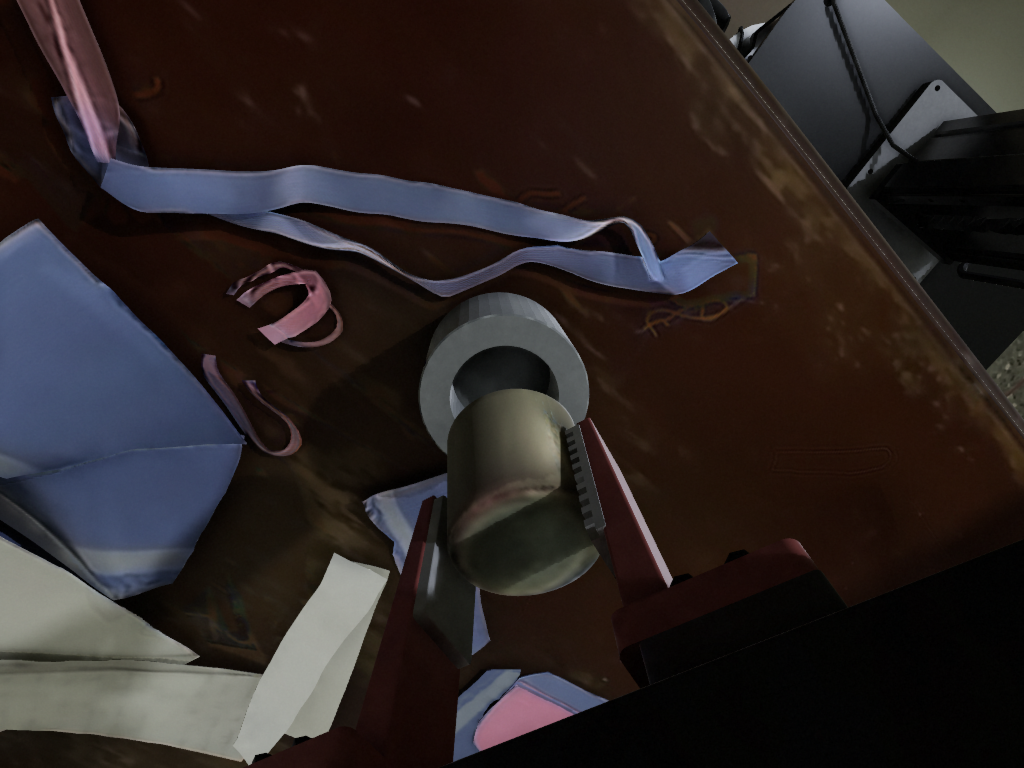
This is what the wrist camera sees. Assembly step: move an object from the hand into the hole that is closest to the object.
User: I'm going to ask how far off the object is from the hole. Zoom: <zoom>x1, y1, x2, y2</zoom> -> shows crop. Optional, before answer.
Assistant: <zoom>340, 310, 650, 620</zoom>
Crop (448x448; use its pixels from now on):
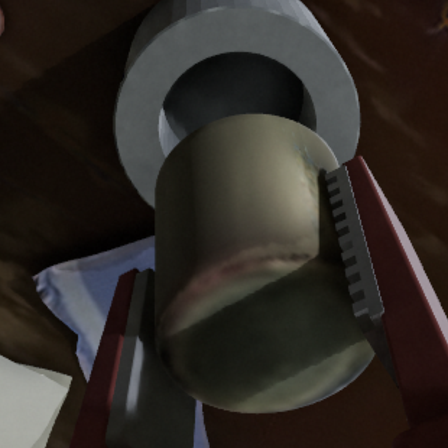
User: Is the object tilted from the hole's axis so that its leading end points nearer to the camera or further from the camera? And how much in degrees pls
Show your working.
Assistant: If it were straight, the object would be seen about 25° from end-on
It's seen about 38° from end-on
Its rear end leans 38 - 25 = 13° further from the camera, so its leading end points nearer to the camera
So: 13 deg nearer
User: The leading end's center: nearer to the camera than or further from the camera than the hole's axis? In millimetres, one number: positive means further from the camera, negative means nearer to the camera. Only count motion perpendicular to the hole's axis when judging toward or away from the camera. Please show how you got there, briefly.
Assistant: Leading end at x=248, y=187, hole at x=238, y=128
Gap along the axis ≈ 34.2 mm
Pushed straight in, it lands at x=239, y=130
Its miss has a component of 1.9 px further from the camera
Scale that way ≈ 3.81 px/mm
Offset = 1.9 / 3.81 = 0.5 mm
So: +0.5
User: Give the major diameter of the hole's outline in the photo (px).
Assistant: 158
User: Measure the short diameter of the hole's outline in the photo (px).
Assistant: 147
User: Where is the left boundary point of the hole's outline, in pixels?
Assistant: x=159, y=140
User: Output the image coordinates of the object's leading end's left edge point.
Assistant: x=156, y=202
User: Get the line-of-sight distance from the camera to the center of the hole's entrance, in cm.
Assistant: 19.8 cm
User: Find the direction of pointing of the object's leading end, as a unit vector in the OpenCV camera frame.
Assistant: [-0.10, -0.53, 0.84]
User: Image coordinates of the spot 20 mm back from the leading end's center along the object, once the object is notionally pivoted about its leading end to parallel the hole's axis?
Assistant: x=255, y=233
